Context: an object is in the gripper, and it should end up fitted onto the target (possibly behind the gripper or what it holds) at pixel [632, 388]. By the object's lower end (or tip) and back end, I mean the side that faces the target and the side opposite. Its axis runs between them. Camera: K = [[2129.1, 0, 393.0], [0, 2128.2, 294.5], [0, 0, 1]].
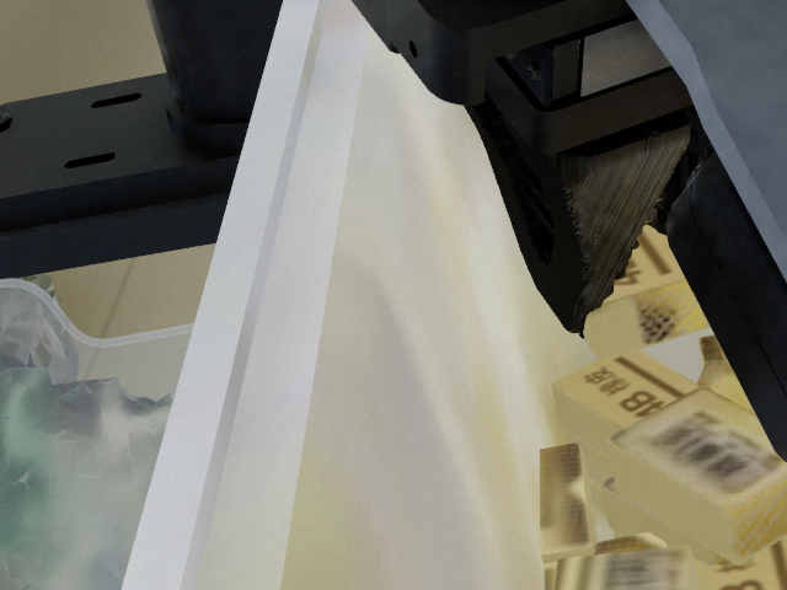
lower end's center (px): (628, 304)
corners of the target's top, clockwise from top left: (547, 382), (628, 340), (720, 394), (635, 440)
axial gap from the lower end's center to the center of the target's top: 16 mm
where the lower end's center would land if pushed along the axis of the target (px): (643, 378)
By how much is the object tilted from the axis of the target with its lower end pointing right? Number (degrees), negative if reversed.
0
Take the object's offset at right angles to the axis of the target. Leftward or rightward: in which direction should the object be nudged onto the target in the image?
Leftward
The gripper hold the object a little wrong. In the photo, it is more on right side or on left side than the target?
Right side
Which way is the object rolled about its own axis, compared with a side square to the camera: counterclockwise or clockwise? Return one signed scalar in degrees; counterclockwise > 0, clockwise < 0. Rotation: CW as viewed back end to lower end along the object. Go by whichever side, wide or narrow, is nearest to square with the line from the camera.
12
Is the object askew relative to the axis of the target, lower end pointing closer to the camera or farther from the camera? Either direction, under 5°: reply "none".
none
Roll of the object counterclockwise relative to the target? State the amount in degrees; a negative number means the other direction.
-18
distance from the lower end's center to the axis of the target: 4 mm
